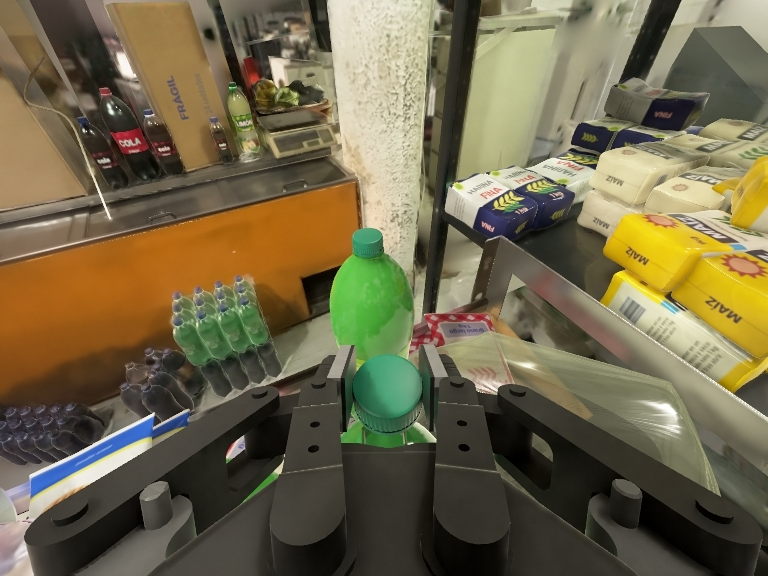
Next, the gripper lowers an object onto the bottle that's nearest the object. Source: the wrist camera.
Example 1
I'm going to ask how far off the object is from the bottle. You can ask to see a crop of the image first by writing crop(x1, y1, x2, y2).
crop(310, 340, 450, 480)
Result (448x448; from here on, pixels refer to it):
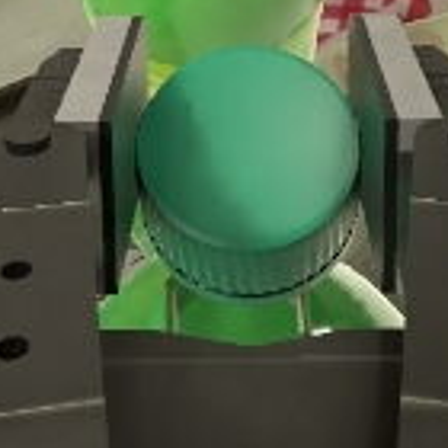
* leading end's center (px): [249, 194]
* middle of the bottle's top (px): [236, 306]
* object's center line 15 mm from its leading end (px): [248, 142]
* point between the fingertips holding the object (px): [248, 93]
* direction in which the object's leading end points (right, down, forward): [0.02, 0.71, 0.71]
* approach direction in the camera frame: [0.02, 0.75, 0.66]
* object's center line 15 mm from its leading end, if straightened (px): [247, 136]
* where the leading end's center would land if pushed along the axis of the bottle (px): [253, 305]
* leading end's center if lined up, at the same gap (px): [230, 195]
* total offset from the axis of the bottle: 3 mm
